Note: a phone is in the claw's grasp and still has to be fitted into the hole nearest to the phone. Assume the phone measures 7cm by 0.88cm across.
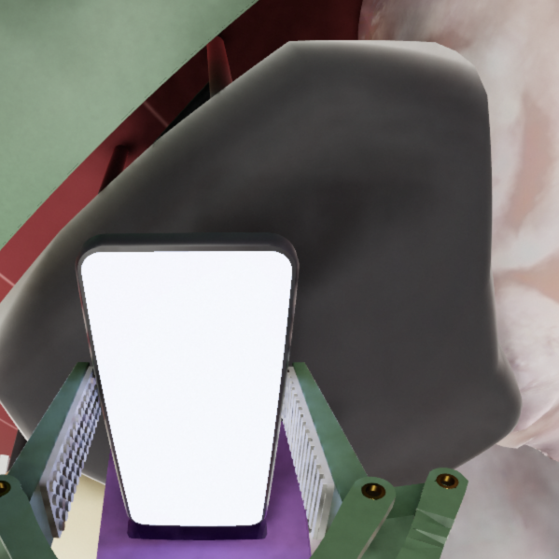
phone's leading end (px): (196, 521)
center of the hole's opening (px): (197, 528)
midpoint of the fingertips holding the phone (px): (191, 383)
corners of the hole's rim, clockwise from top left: (128, 515), (266, 516), (267, 538), (126, 538)
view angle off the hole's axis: 21 degrees
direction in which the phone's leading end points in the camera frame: [0.01, 0.86, 0.50]
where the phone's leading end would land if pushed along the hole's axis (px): (197, 529)
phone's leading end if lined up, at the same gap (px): (196, 521)

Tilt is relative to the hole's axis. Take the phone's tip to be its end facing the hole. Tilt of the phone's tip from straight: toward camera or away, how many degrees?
Toward, 8°

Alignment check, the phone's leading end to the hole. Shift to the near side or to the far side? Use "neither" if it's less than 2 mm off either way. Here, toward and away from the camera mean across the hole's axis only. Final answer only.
neither

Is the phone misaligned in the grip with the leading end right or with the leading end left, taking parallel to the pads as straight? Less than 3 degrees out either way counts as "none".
none
